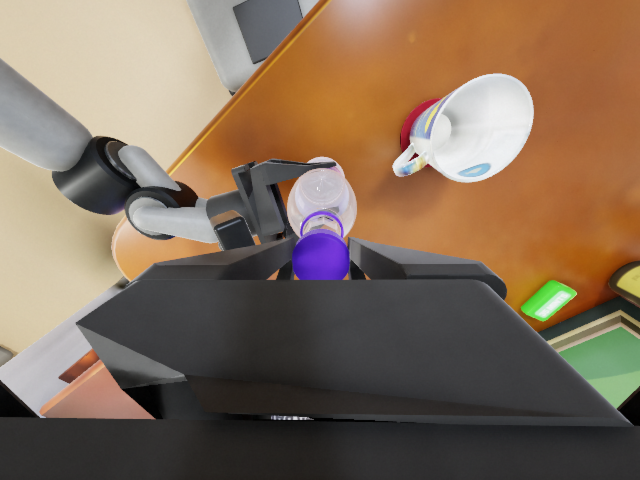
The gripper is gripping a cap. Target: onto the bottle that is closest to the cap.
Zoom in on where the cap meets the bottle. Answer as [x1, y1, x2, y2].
[290, 200, 400, 310]
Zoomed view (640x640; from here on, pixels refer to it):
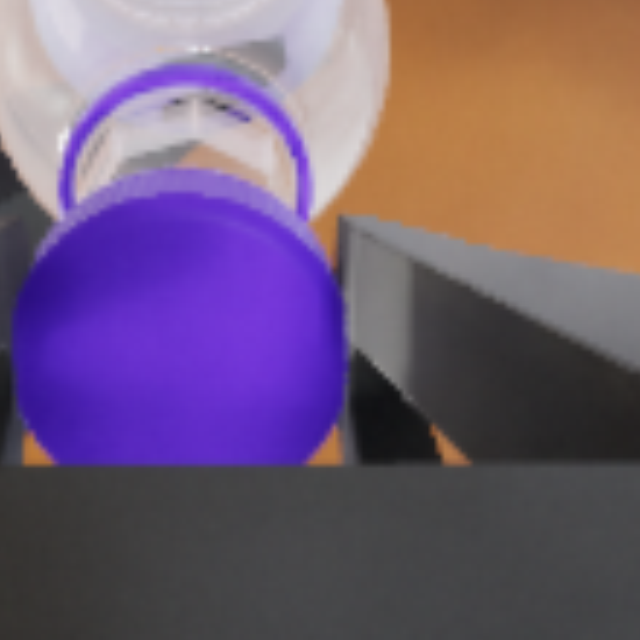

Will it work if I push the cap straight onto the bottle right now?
No. Swing the cap's tail end 7 deg away from the viewer, pivoting on its leading end. Then push it straight on.
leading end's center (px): (181, 318)
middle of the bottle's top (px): (186, 232)
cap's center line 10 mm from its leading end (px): (179, 362)
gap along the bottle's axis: 19.8 mm
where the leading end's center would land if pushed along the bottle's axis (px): (182, 228)
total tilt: 7 deg
